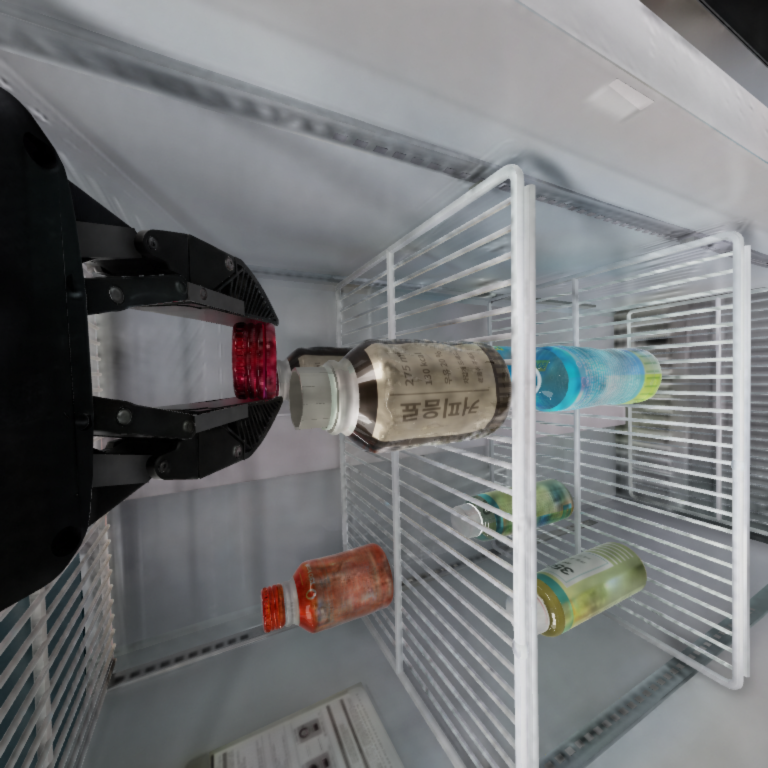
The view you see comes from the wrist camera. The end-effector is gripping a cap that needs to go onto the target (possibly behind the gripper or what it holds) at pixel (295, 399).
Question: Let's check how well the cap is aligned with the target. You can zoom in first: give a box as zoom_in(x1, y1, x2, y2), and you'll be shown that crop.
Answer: zoom_in(130, 230, 370, 470)
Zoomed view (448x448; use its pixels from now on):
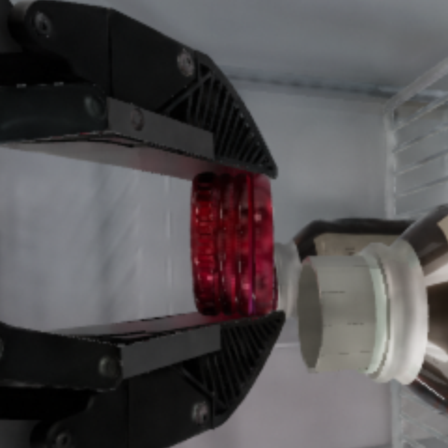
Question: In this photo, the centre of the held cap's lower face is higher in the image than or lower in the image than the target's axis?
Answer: higher
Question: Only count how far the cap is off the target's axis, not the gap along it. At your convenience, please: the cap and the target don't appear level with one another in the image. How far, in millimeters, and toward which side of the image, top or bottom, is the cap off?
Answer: Toward the top, 19.7 mm
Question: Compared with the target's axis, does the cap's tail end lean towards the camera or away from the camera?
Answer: away
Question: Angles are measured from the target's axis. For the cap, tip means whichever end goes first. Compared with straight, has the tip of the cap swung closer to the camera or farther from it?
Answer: closer
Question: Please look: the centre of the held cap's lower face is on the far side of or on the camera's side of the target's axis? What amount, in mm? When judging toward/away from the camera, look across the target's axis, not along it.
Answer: Hard to tell from this view: probably between 5.0 mm to the camera's side and 5.0 mm to the far side. I'd look again from closer, or from another side.
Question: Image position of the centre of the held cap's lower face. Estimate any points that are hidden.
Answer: (271, 245)
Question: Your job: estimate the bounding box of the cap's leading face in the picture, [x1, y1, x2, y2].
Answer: [267, 174, 276, 314]
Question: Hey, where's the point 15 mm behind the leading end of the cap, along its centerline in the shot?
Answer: (212, 245)
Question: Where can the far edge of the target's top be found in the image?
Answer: (296, 313)
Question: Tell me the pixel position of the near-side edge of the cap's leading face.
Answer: (276, 240)
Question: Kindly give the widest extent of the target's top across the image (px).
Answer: 117 px
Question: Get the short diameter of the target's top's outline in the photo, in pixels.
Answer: 26 px
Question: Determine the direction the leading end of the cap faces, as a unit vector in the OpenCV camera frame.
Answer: [0.94, -0.02, 0.35]
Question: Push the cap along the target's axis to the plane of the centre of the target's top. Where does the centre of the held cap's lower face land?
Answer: (306, 245)
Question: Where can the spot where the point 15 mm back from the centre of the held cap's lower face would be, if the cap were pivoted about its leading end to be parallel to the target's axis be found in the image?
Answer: (212, 245)
